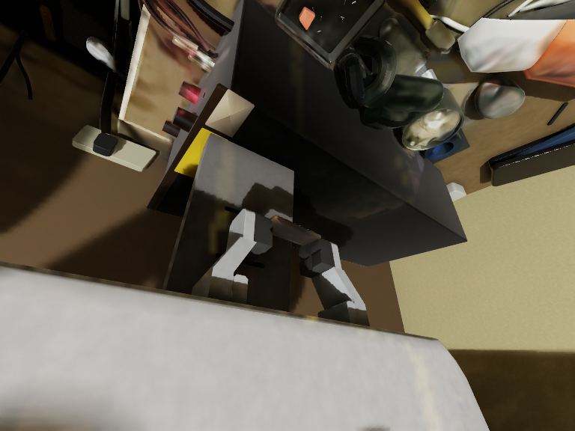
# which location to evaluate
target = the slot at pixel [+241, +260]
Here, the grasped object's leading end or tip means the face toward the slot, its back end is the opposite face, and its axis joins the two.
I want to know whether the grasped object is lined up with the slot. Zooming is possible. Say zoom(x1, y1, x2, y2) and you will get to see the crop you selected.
zoom(180, 190, 330, 340)
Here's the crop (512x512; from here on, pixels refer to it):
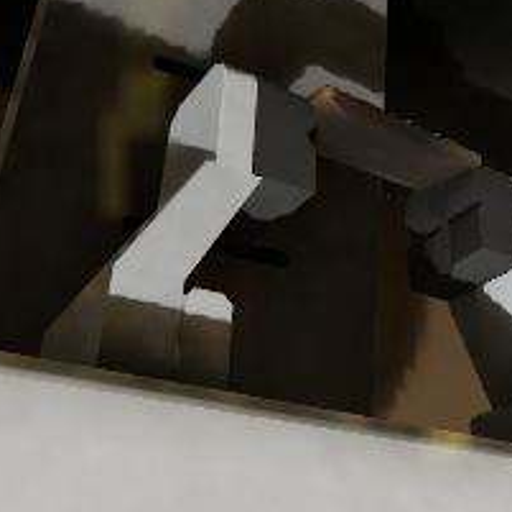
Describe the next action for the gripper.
Tilt the grasped object's back end 4.1 degrees to the left, pivoting on its leading end. Turn it 2.3 degrees anticlockwise, as seen from its back end. Shift the grasped object 10.2 mm to the left and 7.3 mm toward the bottom of the picture. Then slide it straight in.
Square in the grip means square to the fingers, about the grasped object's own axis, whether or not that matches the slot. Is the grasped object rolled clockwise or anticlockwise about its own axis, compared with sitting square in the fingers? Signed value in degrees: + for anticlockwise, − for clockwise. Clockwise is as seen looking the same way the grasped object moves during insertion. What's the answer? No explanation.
-0.8
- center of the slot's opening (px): (208, 242)
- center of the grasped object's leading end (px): (346, 161)
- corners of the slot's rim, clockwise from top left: (123, 214), (288, 252), (286, 268), (120, 231)
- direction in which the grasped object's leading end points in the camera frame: [-0.60, 0.39, 0.69]
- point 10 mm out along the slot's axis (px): (232, 227)
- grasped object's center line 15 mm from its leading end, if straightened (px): (399, 127)
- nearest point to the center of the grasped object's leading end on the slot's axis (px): (288, 191)
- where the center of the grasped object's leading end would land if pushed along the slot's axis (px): (262, 214)
